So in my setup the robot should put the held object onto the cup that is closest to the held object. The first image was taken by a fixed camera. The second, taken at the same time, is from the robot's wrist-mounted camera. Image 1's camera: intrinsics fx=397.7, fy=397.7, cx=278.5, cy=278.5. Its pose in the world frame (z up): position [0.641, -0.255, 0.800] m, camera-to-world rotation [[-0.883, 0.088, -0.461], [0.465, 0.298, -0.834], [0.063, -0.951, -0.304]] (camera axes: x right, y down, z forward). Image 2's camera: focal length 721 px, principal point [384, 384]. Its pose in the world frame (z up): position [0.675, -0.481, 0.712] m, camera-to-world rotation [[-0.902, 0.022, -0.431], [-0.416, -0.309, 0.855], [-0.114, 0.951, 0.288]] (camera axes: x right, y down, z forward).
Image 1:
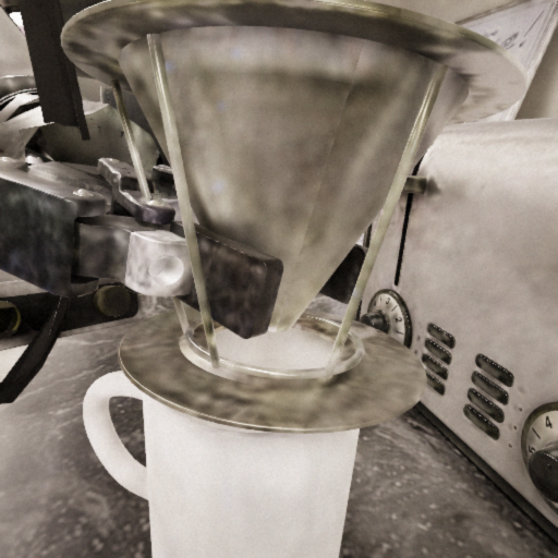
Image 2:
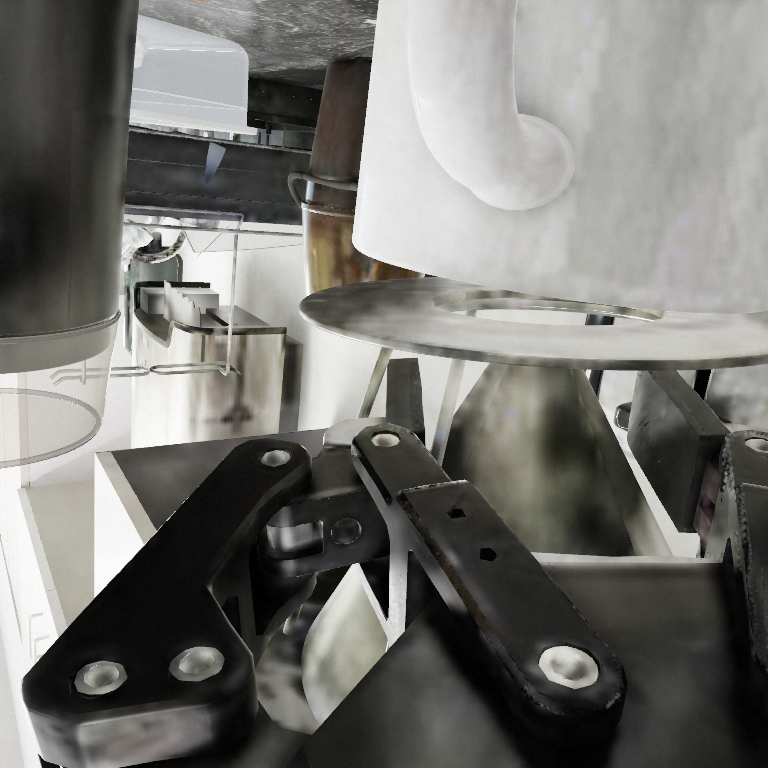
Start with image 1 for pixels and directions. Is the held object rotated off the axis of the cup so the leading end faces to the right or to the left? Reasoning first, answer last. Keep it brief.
Leading end at [273, 347]
50 mm back along its center line: [288, 201]
If it were straight, that would be at [283, 202]
The difference has a component of 5.6 px to the right
At about 3.18 px/mm, that's 5.6 / 3.18 = 1.8 mm
Its back end leans asin(1.8 / 50) = 2° that way, so its leading end points to the left
Answer: left
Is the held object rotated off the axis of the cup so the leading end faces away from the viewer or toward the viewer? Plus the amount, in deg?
toward, 6 degrees
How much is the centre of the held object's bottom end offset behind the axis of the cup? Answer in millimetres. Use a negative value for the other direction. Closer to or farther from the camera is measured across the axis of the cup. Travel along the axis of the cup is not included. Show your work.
Image 1: leading end at [273, 347], cup at [256, 362]
Image 2: leading end at [546, 304], cup at [554, 269]
Let g be the gap along the axis, d the offset away from image 1's camera, and s the offset to the right in image 1
s ≈ 5.9 mm
In image 1 it looks 5.4 mm out along the axis: 0.87 g + 0.5 d - 0.01 s = 5.4
In image 2 it looks -0.3 mm across the axis (right is positive): 0.92 d + 0.4 s = -0.3
Solving: g = 7.9 mm, d = -2.9 mm
Answer: -2.9
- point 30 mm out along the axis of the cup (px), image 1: [260, 283]
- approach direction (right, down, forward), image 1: [-0.06, 0.95, 0.30]
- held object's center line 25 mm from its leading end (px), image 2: [537, 420]
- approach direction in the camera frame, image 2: [0.11, -0.95, -0.29]
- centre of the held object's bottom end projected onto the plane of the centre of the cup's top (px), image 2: [553, 265]
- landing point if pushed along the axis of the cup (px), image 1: [272, 368]
